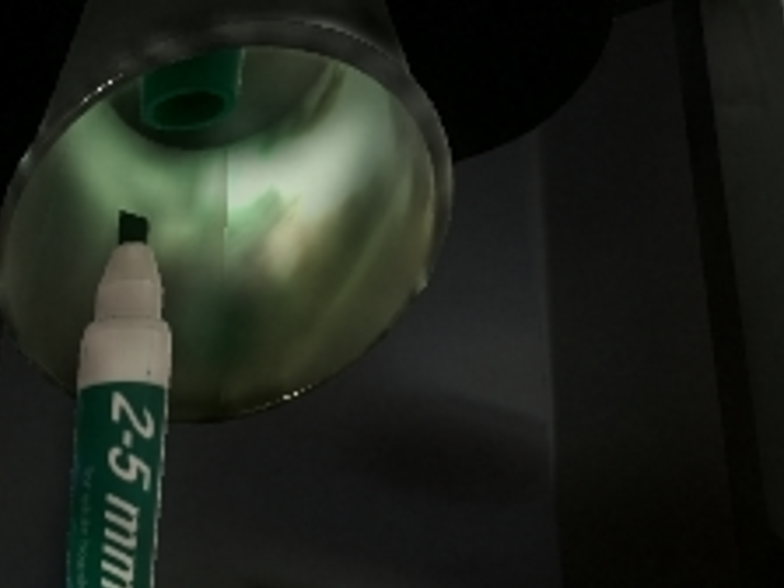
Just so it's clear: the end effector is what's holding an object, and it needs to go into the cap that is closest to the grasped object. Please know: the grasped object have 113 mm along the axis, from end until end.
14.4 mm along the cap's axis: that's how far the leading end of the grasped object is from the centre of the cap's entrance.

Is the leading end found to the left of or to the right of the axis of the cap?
left
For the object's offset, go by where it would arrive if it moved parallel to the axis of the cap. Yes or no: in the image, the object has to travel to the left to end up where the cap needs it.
No
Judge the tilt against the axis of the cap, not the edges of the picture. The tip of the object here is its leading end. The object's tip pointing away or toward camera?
away
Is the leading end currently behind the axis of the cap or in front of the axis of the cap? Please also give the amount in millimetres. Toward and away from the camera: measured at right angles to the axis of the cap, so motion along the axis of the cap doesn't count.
0 mm
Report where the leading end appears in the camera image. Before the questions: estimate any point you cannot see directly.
[131, 211]
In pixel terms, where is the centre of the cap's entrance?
[188, 109]
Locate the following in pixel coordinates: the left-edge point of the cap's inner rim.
[151, 113]
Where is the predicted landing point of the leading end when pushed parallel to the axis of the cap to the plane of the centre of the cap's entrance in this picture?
[136, 115]
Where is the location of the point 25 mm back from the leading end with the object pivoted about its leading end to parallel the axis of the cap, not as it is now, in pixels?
[123, 363]
